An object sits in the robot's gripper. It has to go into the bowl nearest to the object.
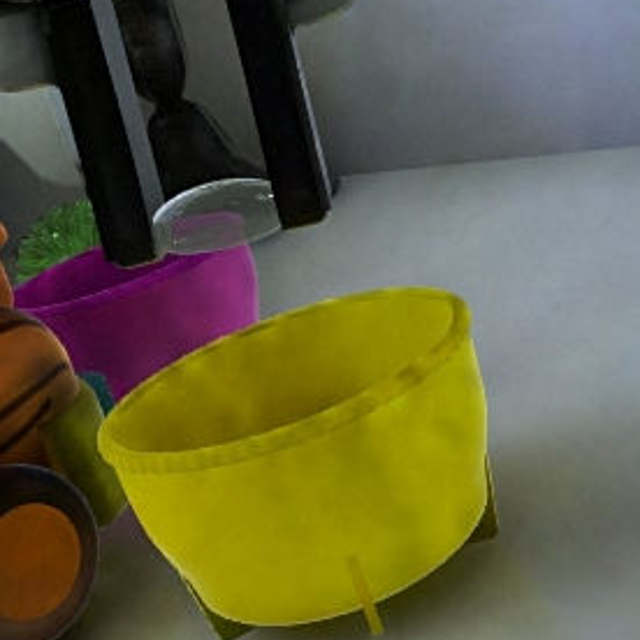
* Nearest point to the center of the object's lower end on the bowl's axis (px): [231, 224]
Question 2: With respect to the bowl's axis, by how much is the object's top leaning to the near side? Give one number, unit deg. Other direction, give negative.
-24
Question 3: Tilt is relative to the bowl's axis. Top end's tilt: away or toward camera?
away
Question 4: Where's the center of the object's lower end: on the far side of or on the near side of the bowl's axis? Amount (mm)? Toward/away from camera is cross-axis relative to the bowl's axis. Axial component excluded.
7.4 mm to the near side
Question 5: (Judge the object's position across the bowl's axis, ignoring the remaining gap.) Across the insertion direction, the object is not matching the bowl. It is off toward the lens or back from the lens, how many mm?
Toward the lens, 7.4 mm.
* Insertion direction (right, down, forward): [0.31, 0.93, 0.19]
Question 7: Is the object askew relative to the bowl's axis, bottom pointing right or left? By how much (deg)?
7° left
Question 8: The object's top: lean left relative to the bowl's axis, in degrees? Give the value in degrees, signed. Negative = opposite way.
-7
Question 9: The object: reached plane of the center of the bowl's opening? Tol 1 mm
No
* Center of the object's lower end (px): [225, 236]
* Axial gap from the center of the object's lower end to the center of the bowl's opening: 23.0 mm
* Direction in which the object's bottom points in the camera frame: [0.24, 0.94, -0.24]
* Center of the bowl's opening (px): [282, 364]
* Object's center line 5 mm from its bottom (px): [218, 203]
